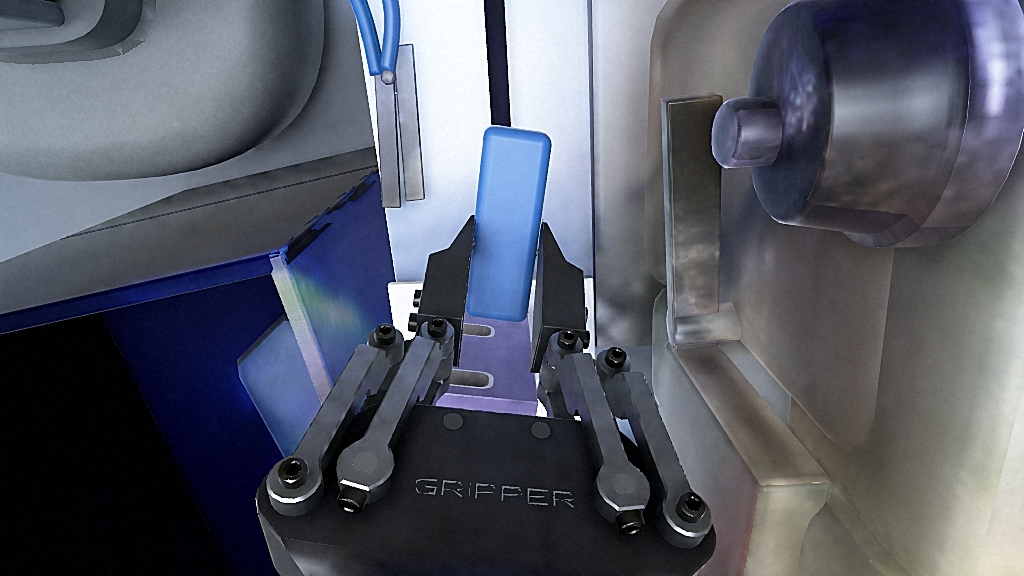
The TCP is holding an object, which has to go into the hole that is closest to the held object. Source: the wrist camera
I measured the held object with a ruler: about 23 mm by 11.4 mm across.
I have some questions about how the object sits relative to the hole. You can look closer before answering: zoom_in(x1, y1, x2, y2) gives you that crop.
zoom_in(260, 70, 680, 490)
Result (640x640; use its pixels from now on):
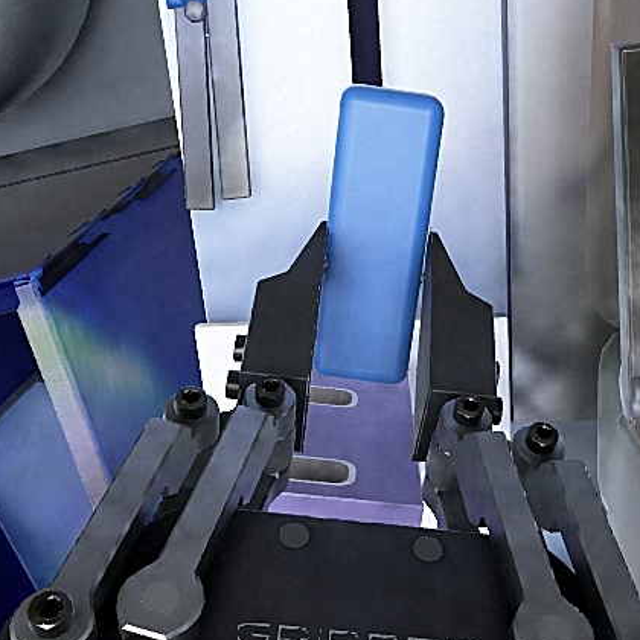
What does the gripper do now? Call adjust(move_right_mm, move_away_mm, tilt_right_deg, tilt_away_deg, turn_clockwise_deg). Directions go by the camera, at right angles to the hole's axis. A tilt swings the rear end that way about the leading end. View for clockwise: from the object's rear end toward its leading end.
adjust(-11.3, 9.4, 0, -1, 1)
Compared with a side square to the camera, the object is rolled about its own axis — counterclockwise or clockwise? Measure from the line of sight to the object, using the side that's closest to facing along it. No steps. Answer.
counterclockwise
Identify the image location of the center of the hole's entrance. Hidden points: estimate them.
(303, 468)
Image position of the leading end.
(359, 377)
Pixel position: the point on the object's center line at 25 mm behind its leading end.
(371, 278)
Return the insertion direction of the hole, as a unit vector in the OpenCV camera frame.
[-0.12, 0.93, 0.34]
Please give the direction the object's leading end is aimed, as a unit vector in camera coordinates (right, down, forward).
[-0.13, 0.94, 0.33]
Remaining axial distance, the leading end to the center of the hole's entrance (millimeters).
32 mm
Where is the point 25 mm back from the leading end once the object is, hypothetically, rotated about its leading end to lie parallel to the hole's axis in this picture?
(371, 278)
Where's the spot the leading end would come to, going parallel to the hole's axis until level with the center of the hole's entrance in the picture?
(345, 491)
